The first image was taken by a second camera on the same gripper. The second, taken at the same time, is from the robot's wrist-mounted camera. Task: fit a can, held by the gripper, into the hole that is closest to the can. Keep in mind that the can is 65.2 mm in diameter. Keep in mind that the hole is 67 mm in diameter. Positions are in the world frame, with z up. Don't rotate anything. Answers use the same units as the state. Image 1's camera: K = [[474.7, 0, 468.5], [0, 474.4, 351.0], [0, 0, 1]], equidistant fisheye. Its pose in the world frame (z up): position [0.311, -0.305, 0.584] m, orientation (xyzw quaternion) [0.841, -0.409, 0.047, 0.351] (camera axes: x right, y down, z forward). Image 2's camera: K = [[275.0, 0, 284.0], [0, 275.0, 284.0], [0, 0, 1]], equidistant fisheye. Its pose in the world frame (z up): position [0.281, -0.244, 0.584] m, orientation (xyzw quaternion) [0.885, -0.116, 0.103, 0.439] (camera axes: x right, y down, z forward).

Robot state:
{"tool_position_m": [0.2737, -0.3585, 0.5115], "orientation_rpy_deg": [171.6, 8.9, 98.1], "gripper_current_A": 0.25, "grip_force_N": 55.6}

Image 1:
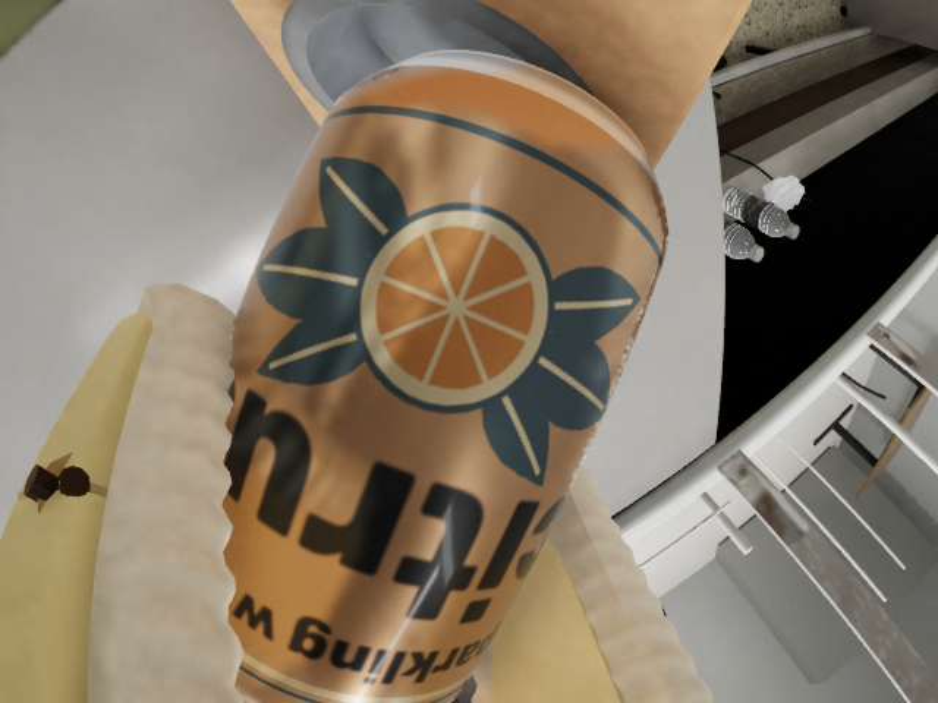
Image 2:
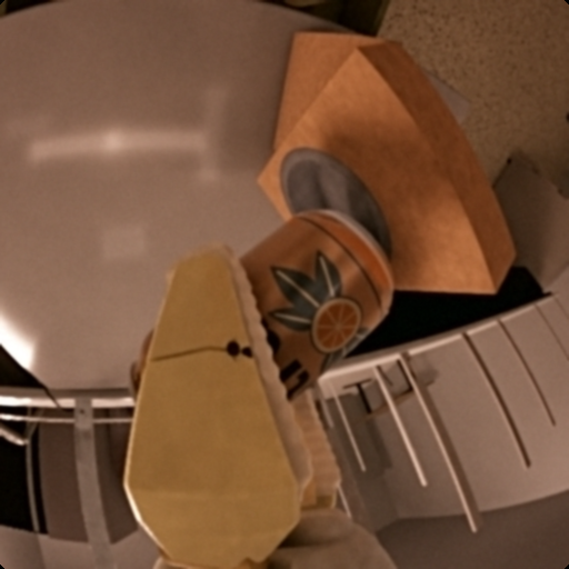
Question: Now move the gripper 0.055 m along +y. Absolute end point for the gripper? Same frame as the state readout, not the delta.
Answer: [0.2737, -0.3035, 0.5115]
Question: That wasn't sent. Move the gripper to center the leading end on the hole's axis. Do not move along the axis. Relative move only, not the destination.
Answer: [-0.0089, 0.0074, -0.0198]
